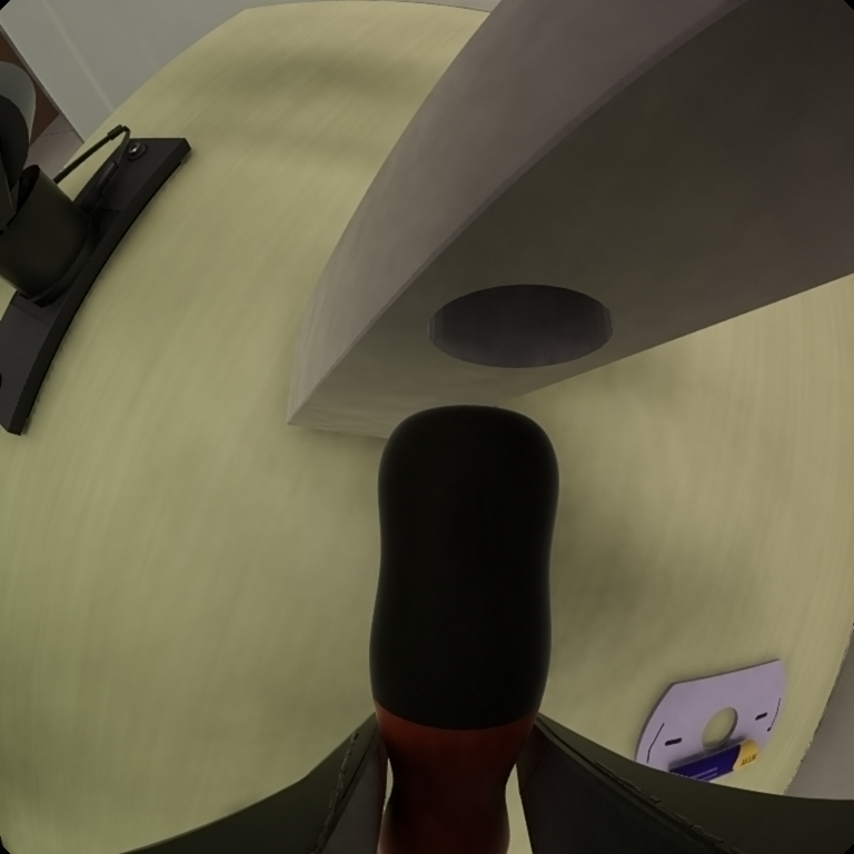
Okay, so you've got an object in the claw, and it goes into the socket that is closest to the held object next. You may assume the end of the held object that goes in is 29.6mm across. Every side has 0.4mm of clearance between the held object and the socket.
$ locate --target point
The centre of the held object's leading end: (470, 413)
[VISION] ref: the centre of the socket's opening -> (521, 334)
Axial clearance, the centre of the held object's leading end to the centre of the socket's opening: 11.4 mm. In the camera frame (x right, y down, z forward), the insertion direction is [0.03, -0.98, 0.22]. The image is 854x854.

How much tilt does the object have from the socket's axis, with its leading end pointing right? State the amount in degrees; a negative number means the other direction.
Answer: 1

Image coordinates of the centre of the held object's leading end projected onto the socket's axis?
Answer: (524, 402)

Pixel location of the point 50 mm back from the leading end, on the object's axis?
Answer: (456, 699)

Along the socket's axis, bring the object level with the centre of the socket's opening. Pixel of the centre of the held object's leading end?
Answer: (470, 351)

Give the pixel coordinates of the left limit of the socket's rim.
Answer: (428, 336)

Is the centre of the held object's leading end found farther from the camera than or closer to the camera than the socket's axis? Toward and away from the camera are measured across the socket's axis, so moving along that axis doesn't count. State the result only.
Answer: farther

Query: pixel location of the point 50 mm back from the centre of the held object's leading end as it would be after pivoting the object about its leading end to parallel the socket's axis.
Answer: (460, 702)

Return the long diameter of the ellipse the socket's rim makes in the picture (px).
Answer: 187 px

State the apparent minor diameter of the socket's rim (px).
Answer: 84 px

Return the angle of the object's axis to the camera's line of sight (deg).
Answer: 77°

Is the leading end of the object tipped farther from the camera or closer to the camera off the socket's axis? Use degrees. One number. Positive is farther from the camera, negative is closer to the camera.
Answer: -1

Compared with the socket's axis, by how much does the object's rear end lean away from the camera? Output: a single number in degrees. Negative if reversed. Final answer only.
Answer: 1

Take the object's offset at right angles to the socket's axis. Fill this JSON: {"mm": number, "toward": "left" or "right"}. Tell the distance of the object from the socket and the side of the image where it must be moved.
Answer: {"mm": 9, "toward": "right"}

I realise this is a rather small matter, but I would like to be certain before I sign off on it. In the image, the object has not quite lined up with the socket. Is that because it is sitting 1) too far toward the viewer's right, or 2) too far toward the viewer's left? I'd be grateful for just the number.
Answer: 2

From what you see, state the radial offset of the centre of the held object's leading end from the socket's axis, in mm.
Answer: 11 mm
